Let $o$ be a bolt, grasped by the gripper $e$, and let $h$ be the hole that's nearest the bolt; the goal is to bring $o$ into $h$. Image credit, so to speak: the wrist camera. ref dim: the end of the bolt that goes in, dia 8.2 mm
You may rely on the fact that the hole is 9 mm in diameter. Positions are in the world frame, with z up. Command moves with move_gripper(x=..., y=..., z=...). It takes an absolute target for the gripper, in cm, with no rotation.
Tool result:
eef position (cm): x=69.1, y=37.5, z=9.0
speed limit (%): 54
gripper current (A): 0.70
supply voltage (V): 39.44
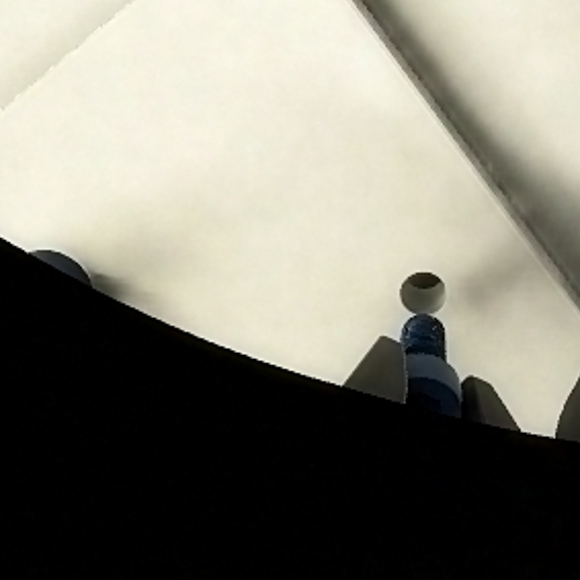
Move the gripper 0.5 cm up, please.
move_gripper(x=69.1, y=37.5, z=9.5)
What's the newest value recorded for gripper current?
0.70 A
